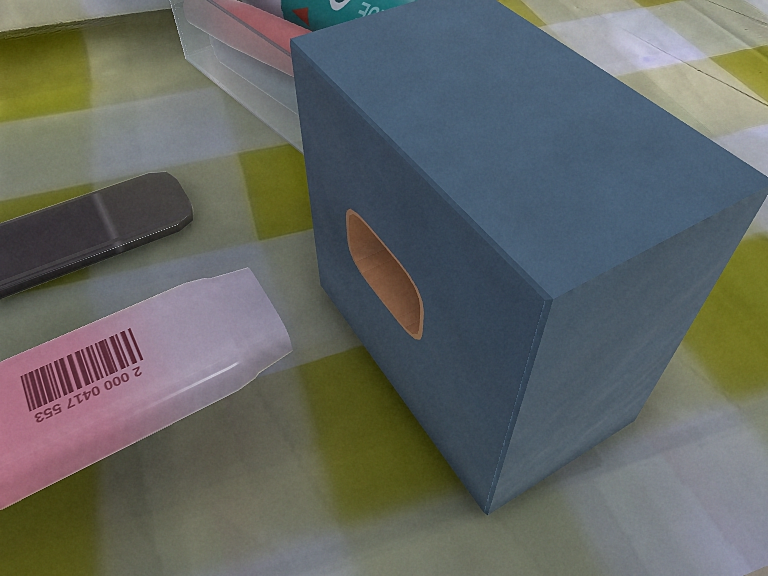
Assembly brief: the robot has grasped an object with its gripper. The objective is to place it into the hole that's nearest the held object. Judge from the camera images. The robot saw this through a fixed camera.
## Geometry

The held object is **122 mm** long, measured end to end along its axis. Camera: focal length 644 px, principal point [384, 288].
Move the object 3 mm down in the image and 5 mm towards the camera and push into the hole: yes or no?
No. That move goes the wrong way. Tilt the object's back end 2.1° towards the camera, pivoting on its leading end. Shift the object 3 mm down in the image and 5 mm away from the camera. Then guide it straight in.

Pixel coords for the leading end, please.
[269, 308]

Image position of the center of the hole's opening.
[382, 273]

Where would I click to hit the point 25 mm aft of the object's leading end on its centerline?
[153, 361]

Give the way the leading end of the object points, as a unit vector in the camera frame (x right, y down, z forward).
[0.86, -0.41, 0.30]

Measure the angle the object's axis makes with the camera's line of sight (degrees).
82.7

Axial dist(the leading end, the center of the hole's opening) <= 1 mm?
no

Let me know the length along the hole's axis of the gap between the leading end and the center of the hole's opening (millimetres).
28

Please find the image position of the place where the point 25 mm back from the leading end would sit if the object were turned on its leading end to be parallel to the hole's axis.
[152, 360]

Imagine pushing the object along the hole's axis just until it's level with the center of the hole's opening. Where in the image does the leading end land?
[383, 257]
